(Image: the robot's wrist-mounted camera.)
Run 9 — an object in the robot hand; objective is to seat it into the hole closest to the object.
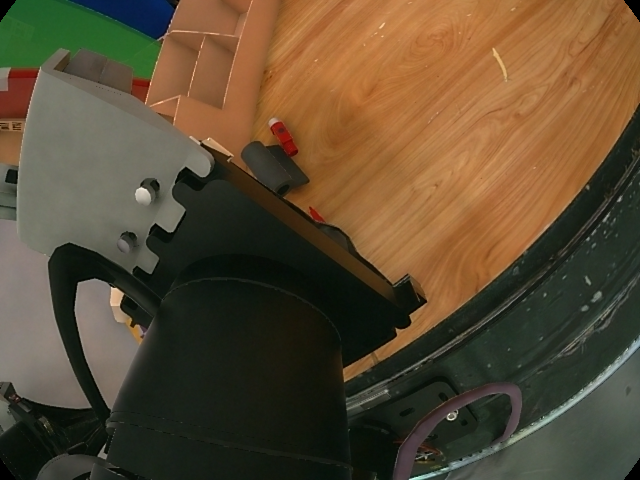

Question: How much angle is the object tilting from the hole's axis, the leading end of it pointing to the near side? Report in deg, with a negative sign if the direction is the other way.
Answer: -15
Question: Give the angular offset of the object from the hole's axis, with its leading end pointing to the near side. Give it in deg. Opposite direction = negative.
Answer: -15
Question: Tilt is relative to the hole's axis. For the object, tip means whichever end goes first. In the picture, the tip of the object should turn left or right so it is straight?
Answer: left
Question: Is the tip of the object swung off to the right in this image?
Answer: Yes.
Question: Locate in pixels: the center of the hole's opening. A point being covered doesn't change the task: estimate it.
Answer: (283, 190)
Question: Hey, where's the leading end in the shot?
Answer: (309, 206)
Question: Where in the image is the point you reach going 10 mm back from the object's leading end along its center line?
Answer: (315, 216)
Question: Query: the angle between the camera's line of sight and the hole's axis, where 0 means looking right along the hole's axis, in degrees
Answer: 64°
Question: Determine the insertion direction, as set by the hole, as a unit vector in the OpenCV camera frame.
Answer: [-0.61, -0.76, 0.22]
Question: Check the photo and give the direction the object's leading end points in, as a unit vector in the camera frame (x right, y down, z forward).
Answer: [-0.46, -0.76, 0.46]
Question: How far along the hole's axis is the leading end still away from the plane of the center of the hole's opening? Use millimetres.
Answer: 23.7 mm
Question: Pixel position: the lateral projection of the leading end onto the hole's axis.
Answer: (301, 212)
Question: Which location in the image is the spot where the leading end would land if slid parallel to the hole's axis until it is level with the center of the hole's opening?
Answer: (291, 184)
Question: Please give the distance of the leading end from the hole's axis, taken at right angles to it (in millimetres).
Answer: 7.9 mm
